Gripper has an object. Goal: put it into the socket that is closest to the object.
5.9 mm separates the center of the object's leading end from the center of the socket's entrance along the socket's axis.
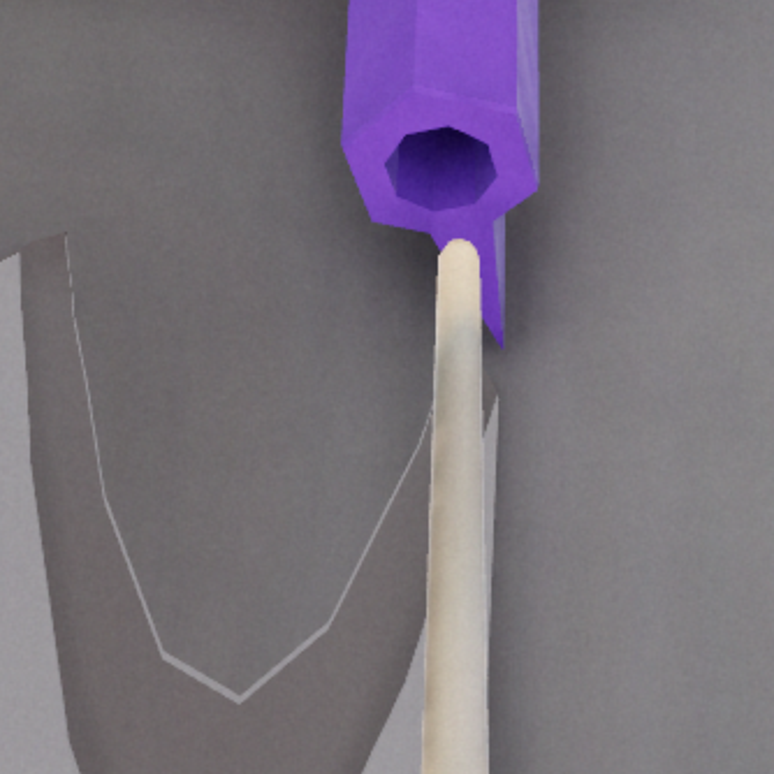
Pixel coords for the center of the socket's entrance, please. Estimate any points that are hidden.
[441, 170]
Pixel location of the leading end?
[459, 247]
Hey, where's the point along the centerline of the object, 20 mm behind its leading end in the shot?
[457, 469]
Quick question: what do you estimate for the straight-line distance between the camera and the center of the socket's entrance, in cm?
14.8 cm
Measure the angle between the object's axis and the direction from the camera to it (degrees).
50°
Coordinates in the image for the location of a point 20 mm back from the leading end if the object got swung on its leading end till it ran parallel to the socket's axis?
[454, 461]
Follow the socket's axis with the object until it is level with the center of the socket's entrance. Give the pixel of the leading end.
[460, 189]
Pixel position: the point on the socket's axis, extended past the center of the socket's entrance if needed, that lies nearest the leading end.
[439, 228]
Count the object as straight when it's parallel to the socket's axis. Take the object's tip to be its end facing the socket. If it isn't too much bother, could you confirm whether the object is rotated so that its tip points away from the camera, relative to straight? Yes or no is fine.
No
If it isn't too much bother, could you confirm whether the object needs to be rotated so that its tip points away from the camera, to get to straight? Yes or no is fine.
Yes
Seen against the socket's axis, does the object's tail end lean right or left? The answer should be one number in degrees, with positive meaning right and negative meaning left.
1
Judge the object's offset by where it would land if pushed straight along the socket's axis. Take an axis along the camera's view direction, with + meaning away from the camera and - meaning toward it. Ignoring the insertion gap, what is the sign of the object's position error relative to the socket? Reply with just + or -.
+
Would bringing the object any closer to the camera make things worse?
No
